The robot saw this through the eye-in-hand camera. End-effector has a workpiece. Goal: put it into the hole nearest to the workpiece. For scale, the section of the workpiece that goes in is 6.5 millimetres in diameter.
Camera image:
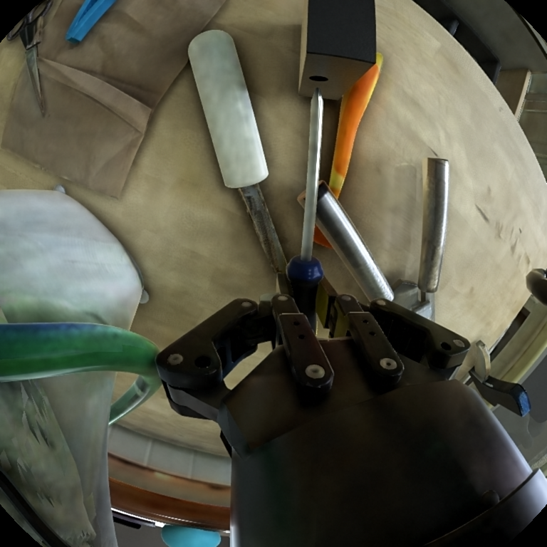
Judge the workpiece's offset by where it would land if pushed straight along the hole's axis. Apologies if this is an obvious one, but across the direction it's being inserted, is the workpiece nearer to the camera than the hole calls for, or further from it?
further
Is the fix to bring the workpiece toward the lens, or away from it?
Toward the lens, 9.5 mm.
